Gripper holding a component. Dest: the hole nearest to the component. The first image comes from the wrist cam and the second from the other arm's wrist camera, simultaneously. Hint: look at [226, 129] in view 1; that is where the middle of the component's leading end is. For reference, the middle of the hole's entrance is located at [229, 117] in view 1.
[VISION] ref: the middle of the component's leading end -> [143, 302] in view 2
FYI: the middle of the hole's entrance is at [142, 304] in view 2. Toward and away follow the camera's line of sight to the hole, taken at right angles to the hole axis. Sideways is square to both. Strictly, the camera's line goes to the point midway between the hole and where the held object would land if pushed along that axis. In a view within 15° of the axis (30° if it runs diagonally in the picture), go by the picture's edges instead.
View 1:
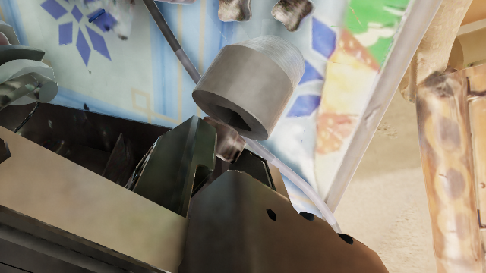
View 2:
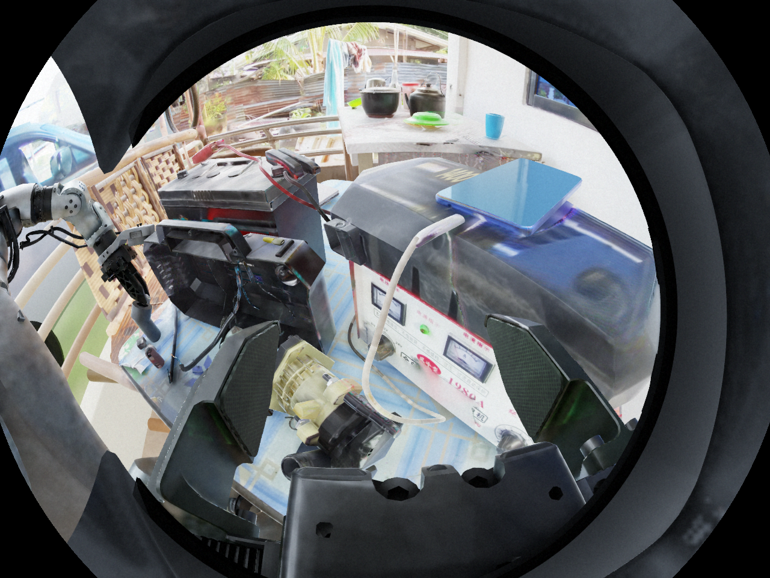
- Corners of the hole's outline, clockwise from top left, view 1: [203, 101], [235, 110], [254, 133], [224, 123]
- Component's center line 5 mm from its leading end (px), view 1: [220, 138]
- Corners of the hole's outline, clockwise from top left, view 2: [135, 303], [142, 301], [149, 306], [142, 307]
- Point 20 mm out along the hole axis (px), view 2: [144, 294]
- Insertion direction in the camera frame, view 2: [-0.38, 0.92, 0.08]
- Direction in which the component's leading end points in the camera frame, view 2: [-0.43, 0.90, 0.04]
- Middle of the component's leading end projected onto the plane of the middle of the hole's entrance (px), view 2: [143, 304]
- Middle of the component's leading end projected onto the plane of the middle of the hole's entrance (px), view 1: [231, 120]

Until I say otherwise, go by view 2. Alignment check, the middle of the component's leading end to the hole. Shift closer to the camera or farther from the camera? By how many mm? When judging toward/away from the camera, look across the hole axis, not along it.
Closer, 1.8 mm

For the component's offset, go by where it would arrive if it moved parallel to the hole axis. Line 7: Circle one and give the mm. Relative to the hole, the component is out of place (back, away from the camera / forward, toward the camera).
Back, away from the camera, 1.8 mm

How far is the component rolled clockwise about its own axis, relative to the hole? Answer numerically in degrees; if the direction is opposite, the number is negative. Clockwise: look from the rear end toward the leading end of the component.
6

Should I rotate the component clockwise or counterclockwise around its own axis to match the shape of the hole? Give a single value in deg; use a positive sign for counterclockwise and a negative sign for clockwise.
6
